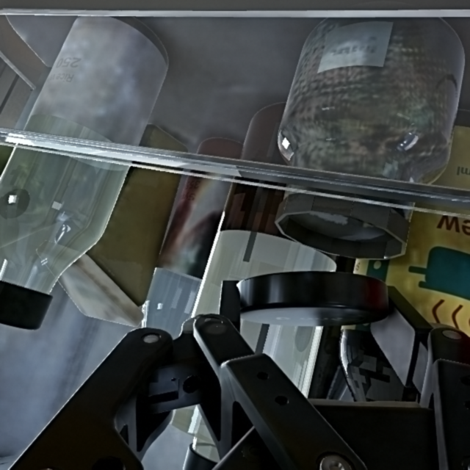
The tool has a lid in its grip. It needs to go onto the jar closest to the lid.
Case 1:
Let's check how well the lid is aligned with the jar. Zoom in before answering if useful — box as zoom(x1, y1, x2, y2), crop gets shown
zoom(200, 80, 470, 350)
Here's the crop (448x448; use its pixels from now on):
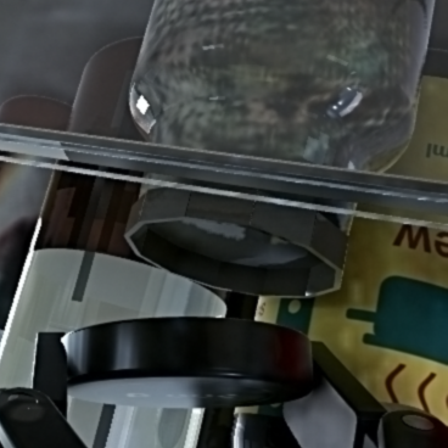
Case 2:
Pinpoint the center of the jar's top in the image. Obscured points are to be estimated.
(228, 262)
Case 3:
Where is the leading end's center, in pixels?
(180, 344)
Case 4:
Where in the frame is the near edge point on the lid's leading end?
(184, 315)
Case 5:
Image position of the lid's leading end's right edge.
(308, 345)
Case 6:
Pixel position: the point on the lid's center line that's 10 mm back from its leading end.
(181, 386)
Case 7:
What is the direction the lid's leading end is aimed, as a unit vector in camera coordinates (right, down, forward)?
[0.03, -0.95, 0.32]
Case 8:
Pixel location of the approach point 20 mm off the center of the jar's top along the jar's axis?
(209, 341)
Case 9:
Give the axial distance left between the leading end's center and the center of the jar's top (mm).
22 mm
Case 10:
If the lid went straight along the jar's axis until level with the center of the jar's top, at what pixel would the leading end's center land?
(202, 260)
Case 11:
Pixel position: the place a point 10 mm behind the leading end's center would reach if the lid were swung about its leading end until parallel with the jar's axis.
(170, 385)
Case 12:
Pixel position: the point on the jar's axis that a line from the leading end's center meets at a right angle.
(207, 349)
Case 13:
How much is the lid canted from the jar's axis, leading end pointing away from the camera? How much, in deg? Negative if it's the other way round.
1
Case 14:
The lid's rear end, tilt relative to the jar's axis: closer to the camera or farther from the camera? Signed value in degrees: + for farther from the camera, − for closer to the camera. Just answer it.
-1
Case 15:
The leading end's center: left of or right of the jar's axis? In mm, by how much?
Left, 6 mm
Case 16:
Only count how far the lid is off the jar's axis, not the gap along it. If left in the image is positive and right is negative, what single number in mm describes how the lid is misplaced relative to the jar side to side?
+6 mm
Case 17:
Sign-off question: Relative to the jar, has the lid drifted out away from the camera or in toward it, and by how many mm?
Out away from the camera, 3 mm
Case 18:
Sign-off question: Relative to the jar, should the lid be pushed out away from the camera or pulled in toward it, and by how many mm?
In toward the camera, 3 mm
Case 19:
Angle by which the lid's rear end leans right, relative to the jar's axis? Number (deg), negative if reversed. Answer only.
15
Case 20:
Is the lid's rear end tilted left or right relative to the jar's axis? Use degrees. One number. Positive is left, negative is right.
-15
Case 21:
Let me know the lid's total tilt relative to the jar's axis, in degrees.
15 degrees
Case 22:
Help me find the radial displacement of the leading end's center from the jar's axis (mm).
7 mm
